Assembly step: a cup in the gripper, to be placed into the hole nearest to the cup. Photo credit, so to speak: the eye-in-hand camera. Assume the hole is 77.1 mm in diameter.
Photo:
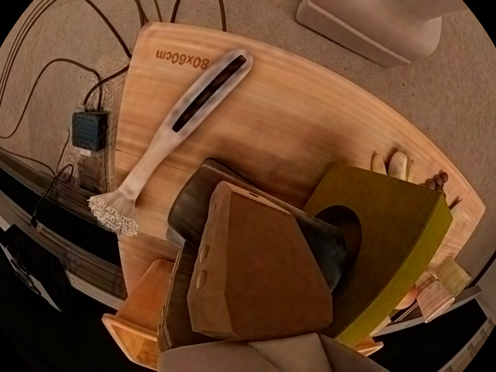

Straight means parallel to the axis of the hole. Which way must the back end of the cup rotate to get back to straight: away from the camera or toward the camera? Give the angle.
Toward the camera, 7°
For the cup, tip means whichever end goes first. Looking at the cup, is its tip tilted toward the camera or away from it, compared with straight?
toward
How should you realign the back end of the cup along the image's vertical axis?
Tilt it down
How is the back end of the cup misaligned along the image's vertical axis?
Tilted up
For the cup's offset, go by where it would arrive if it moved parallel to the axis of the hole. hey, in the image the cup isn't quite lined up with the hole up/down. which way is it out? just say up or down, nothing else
down
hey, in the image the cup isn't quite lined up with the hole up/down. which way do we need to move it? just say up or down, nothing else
up
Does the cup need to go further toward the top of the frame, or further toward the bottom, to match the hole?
Further toward the top
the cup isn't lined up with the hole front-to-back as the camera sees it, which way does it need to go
back, away from the camera
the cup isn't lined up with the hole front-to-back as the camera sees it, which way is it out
forward, toward the camera
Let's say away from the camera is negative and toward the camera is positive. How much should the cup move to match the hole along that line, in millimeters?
-4.9 mm
